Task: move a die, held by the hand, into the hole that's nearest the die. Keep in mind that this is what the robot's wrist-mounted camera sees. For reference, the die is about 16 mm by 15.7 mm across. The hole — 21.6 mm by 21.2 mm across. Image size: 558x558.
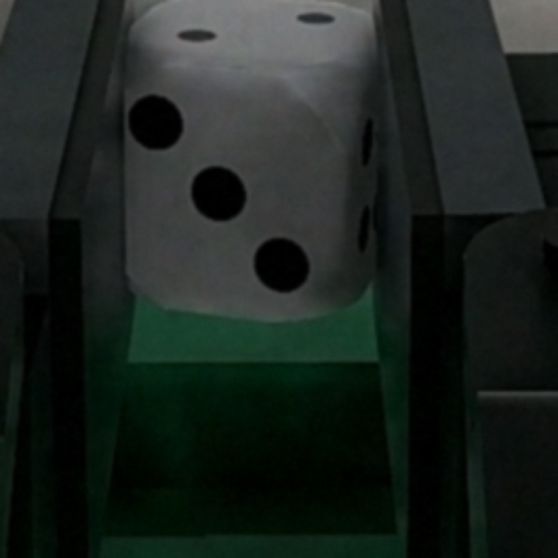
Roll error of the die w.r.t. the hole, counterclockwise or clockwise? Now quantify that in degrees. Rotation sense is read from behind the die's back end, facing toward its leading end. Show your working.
Across its leading end, its midline runs from (128, 258) to (374, 288)
Matched to the hole, that would run from (122, 273) to (377, 273)
So it's rolled about 18° clockwise
Final answer: 18 deg clockwise
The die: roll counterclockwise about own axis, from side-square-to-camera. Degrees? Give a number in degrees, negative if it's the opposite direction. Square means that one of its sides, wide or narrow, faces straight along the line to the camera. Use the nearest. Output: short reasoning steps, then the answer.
Across its leading end, its midline runs from (128, 258) to (374, 288)
Square to the camera, that would run from (122, 271) to (377, 275)
So it's rolled about 15° clockwise
Final answer: -15
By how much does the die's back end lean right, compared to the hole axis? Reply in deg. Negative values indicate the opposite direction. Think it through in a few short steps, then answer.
Leading end at (250, 273)
10 mm back along its center line: (254, 120)
If it were straight, that would be at (254, 125)
The difference has a component of 0.3 px left
At about 16.22 px/mm, that's 0.3 / 16.22 = 0.0 mm
Its back end leans asin(0.0 / 10) = 0° that way
Final answer: 0
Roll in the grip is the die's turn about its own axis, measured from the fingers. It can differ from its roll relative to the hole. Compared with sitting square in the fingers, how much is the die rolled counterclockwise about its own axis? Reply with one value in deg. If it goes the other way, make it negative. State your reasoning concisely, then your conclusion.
Across its leading end, its midline runs from (128, 258) to (374, 288)
Square in the fingers, that would run from (122, 271) to (377, 275)
So it's rolled about 15° clockwise
Final answer: -15
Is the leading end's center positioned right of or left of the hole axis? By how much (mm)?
0.4 mm left
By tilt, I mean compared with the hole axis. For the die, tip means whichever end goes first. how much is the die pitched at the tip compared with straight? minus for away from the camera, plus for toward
+4°
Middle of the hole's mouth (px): (251, 443)
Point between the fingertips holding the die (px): (253, 171)
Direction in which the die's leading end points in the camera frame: [-0.04, 0.98, 0.18]
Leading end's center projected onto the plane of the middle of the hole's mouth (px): (245, 447)
